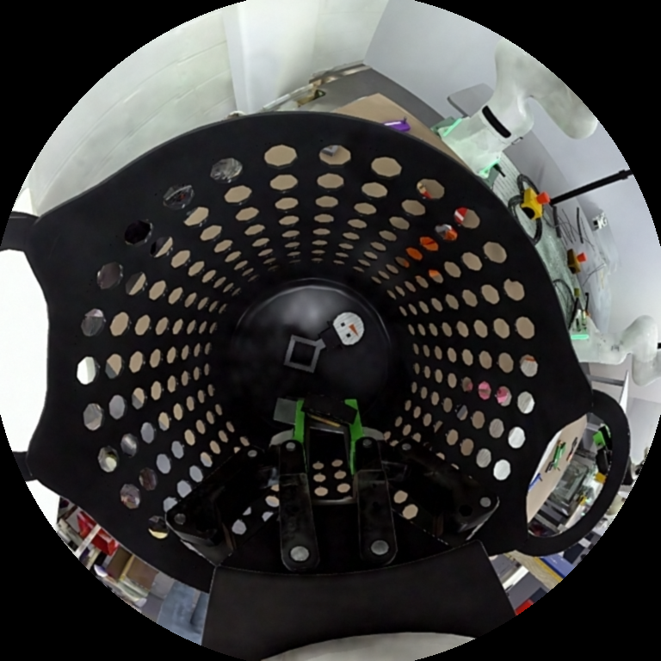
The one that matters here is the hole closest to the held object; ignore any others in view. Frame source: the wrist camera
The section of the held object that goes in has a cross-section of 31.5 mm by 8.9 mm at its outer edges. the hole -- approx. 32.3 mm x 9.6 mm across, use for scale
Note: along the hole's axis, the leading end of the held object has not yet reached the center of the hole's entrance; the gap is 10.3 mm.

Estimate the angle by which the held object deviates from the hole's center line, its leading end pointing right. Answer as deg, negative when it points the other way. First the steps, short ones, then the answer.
Leading end at (326, 417)
50 mm back along its center line: (330, 409)
If it were straight, that would be at (329, 410)
The difference has a component of 0.9 px right
At about 2.0 px/mm, that's 0.9 / 2.0 = 0.4 mm
Its rear end leans asin(0.4 / 50) = 0° that way
=> 0
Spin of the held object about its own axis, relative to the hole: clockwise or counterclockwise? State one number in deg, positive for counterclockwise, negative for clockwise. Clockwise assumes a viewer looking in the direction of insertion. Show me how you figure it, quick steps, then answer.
Across its leading end, its midline runs from (309, 411) to (343, 423)
Matched to the hole, that would run from (308, 414) to (344, 420)
So it's rolled about 10° clockwise
=> -10
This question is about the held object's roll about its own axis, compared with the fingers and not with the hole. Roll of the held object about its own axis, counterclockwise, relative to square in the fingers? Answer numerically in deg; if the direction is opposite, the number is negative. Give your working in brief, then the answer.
Across its leading end, its midline runs from (309, 411) to (343, 423)
Square in the fingers, that would run from (308, 417) to (344, 416)
So it's rolled about 22° clockwise
=> -22
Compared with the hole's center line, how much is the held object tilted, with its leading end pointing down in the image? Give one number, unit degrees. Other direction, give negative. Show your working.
Leading end at (326, 417)
50 mm back along its center line: (330, 409)
If it were straight, that would be at (329, 410)
The difference has a component of 1.1 px up in the image
At about 1.95 px/mm, that's 1.1 / 1.95 = 0.6 mm
Its rear end leans asin(0.6 / 50) = 1° that way, so its leading end points down in the image
=> 1
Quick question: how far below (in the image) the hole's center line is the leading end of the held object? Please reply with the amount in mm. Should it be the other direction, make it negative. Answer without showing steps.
0.2
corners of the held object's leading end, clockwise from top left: (311, 406), (345, 418), (342, 428), (307, 416)
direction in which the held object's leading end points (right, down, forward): [-0.05, 0.44, 0.90]
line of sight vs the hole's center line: 4 degrees
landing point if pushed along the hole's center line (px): (326, 418)
